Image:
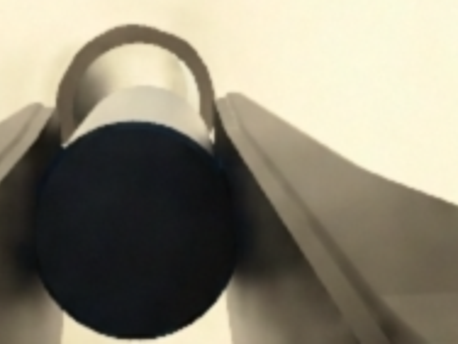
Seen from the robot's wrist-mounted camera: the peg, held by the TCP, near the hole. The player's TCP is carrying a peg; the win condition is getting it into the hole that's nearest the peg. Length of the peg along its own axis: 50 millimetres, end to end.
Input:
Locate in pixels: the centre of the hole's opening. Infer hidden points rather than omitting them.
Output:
(137, 108)

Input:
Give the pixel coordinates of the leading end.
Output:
(144, 153)

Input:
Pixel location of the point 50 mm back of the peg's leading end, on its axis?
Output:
(134, 230)

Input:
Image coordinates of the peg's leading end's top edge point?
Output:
(144, 85)

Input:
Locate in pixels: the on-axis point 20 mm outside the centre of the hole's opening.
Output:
(169, 148)

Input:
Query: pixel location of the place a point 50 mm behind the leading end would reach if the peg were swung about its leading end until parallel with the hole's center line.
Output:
(271, 334)

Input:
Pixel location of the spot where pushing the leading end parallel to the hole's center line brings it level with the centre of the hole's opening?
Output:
(123, 123)

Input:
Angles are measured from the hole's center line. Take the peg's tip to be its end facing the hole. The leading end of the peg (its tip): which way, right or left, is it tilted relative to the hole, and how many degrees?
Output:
Right, 12°

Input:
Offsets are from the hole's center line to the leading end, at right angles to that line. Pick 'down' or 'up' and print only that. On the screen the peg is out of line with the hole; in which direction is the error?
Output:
down

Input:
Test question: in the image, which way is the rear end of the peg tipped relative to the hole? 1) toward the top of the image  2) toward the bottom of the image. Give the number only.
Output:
1

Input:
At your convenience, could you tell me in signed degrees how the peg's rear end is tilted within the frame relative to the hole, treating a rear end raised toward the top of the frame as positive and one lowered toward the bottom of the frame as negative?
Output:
+9°
